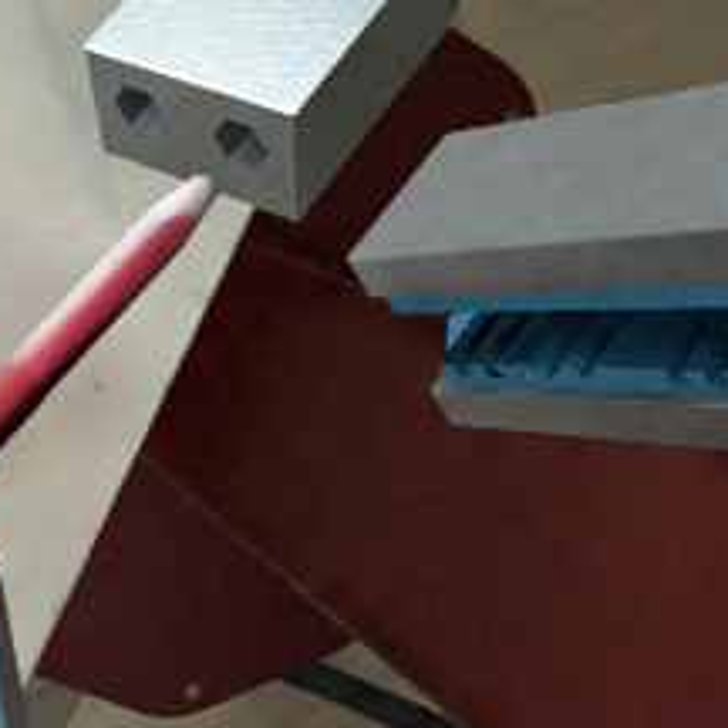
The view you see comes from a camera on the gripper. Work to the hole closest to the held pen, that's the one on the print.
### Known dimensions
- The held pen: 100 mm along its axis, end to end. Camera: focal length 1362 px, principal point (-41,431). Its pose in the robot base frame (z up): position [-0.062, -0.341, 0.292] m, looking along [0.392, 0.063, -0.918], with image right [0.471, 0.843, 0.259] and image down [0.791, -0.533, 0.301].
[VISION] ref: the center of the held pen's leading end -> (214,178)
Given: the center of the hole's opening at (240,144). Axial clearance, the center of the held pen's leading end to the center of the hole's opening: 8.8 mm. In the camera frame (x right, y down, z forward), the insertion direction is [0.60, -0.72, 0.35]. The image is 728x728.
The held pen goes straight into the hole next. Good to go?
Not yet. Swing the held pen's back end 3 deg to the right and 2 deg toward the viewer, pivoting on its leading end. Then guide it straight in.

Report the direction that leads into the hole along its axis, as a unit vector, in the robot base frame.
[-0.15, 0.91, -0.38]

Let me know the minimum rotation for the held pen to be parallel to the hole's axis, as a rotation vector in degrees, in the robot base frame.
[-4, 0, 2]

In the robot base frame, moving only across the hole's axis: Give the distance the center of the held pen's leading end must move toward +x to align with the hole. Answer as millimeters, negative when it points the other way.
-0.1

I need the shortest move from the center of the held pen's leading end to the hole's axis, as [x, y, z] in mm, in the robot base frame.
[-0.1, -0.1, -0.3]
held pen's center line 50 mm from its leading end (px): (27,379)
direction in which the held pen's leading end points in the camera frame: [0.65, -0.69, 0.31]
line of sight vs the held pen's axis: 57 deg
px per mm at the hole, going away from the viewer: 3.6
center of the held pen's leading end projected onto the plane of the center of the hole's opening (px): (241,144)
